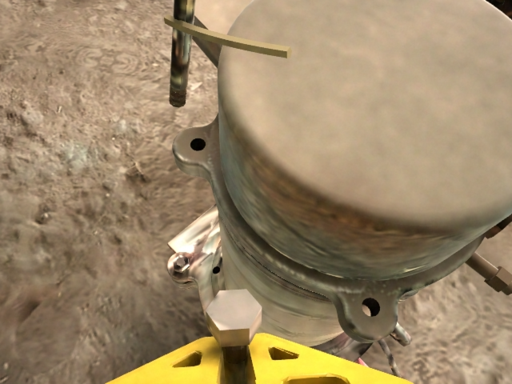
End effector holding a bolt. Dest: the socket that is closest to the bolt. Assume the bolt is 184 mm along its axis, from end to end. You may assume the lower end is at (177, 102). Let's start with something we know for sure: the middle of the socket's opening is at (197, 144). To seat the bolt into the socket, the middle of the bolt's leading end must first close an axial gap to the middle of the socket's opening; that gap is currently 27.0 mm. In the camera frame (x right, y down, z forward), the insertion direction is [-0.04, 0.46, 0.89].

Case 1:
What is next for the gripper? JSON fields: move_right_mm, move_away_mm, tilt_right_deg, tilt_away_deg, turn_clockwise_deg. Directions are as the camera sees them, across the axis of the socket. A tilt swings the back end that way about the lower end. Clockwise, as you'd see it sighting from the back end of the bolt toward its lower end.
{"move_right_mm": 4.5, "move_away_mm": 1.4, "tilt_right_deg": -11, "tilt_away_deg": -5, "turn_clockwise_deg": 0}
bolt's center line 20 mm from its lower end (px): (181, 50)
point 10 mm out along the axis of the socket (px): (195, 128)
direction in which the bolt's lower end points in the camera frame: [-0.21, 0.56, 0.80]
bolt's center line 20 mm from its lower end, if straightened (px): (167, 55)
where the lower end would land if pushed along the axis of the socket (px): (186, 149)
